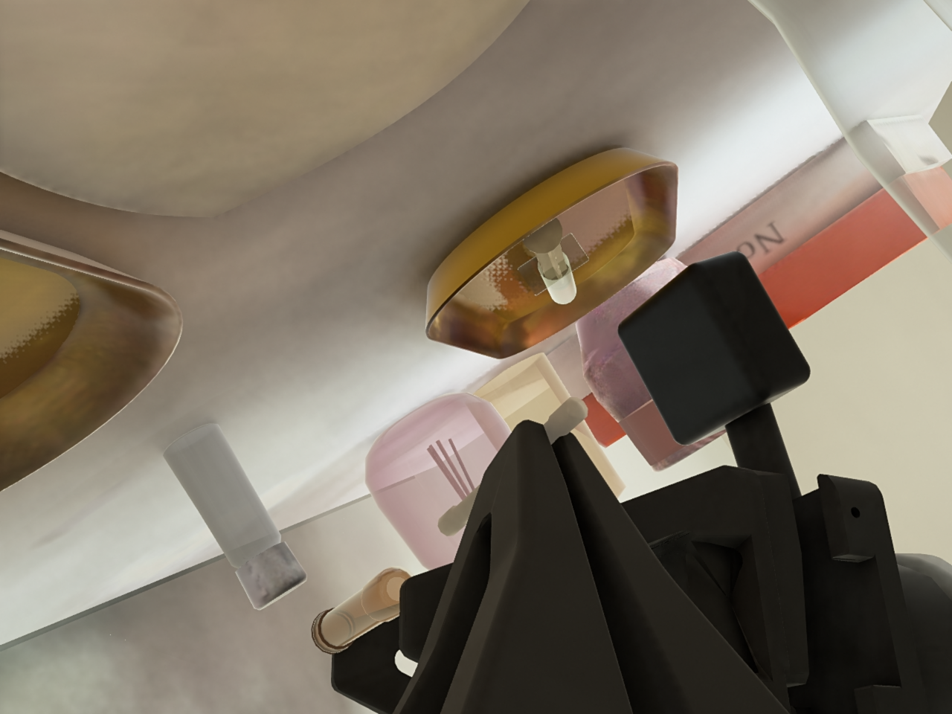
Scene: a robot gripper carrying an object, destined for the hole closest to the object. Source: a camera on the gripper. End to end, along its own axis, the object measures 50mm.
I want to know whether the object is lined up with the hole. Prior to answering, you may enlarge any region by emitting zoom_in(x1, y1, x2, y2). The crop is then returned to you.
zoom_in(350, 490, 500, 640)
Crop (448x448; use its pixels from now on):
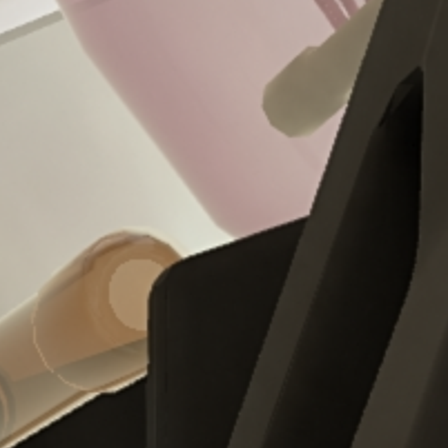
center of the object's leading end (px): (292, 105)
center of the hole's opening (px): (142, 295)
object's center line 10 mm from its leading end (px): (355, 48)
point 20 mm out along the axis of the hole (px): (247, 205)
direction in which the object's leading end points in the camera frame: [-0.38, 0.46, 0.80]
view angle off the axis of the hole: 24°
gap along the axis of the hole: 24.6 mm
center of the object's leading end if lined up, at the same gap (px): (273, 182)

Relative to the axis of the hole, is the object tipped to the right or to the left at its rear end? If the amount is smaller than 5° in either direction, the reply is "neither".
neither

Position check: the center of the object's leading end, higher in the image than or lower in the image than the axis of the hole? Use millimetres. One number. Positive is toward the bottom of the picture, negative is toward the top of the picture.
-4.9

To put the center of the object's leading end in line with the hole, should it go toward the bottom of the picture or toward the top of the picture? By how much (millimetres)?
4.9 mm down

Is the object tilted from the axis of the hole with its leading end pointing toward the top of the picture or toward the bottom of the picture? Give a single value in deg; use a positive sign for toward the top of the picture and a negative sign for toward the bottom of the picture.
0

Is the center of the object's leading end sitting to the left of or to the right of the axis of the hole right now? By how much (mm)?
1.1 mm right

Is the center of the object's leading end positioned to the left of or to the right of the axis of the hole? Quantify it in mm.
1.1 mm right
